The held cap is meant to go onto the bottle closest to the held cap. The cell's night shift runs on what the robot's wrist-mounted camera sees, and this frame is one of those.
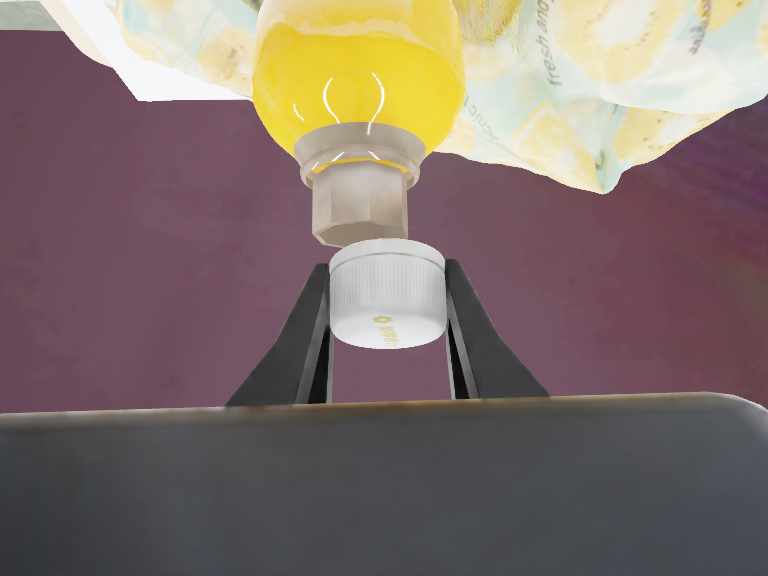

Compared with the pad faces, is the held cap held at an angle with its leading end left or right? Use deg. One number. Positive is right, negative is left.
1
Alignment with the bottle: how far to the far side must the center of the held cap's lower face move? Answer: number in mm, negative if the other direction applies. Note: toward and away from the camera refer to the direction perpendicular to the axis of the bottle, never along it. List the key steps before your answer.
Leading end at (387, 265), bottle at (361, 236)
Gap along the axis ≈ 7.3 mm
Pushed straight on, it lands at (387, 239)
Its miss has a component of 3.7 px to the far side
Scale that way ≈ 1.12 px/mm
Offset = 3.7 / 1.12 = 3.3 mm
=> -3.3
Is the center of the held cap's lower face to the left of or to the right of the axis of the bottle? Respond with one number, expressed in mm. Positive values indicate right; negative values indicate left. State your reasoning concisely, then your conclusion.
Leading end at (387, 265), bottle at (361, 236)
Gap along the axis ≈ 7.3 mm
Pushed straight on, it lands at (387, 239)
Its miss has a component of 26.0 px right
Scale that way ≈ 3.7 px/mm
Offset = 26.0 / 3.7 = 7.0 mm
=> 7.0
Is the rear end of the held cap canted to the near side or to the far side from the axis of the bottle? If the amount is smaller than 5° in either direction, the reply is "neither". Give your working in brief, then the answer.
If it were straight, the held cap would be seen about 75° from end-on
It's seen about 64° from end-on
Its rear end leans 75 - 64 = 11° to the near side, so its leading end points to the far side
=> Near side
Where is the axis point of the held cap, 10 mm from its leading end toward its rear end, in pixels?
(388, 299)
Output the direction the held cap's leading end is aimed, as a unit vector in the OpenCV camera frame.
[-0.01, -0.92, 0.40]
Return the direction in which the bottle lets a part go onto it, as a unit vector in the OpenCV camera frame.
[-0.02, -0.98, 0.22]
